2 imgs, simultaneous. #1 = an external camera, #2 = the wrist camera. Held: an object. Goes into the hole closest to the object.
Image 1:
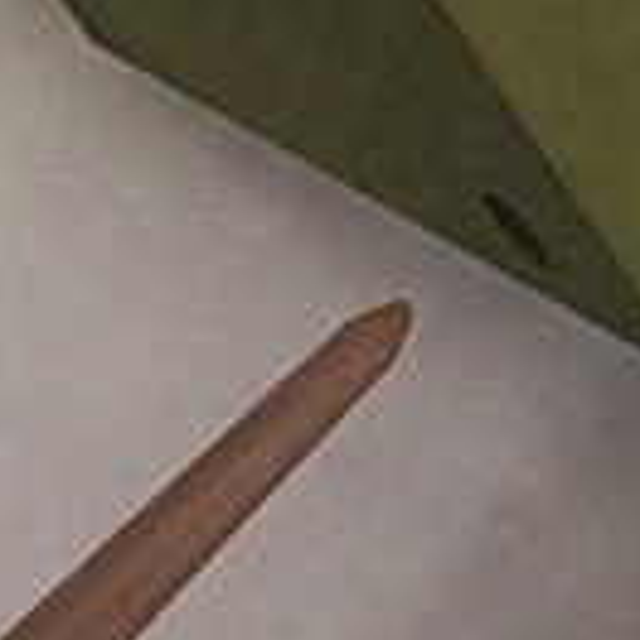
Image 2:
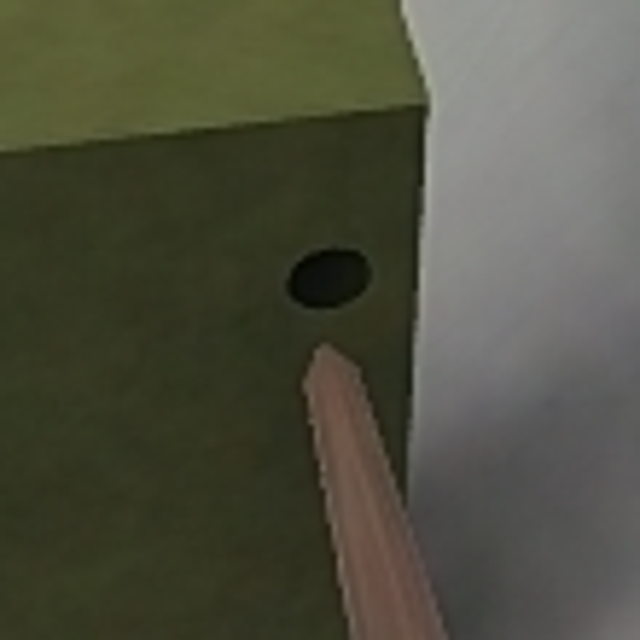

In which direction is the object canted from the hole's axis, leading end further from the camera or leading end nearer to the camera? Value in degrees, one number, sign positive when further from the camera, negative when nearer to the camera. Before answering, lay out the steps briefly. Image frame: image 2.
If it were straight, the object would be seen about 48° from end-on
It's seen about 35° from end-on
Its back end leans 48 - 35 = 13° nearer to the camera, so its leading end points further from the camera
Answer: 13
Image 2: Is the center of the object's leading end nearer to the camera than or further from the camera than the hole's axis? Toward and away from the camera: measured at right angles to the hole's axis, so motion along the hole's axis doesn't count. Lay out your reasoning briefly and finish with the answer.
Image 2: leading end at (325, 353), hole at (329, 278)
Image 1: leading end at (406, 306), hole at (519, 232)
Let g be the gap along the axis, d the offset away from image 2's camera, and s the offset to the right in image 2
s ≈ -1.6 mm
In image 2 it looks 4.8 mm out along the axis: 0.73 g + 0.69 d = 4.8
In image 1 it looks 7.7 mm out along the axis: 0.98 g + 0.19 d + 0.06 s = 7.7
Solving: g = 8.3 mm, d = -1.8 mm
Answer: nearer
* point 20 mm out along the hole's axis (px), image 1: (261, 453)
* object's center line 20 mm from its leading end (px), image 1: (175, 534)
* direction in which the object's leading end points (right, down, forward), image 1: [0.68, -0.64, 0.36]
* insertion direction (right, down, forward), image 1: [0.75, -0.64, 0.16]
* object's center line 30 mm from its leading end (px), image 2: (397, 631)
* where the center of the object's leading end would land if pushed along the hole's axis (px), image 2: (303, 267)
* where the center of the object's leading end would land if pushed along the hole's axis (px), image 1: (514, 214)
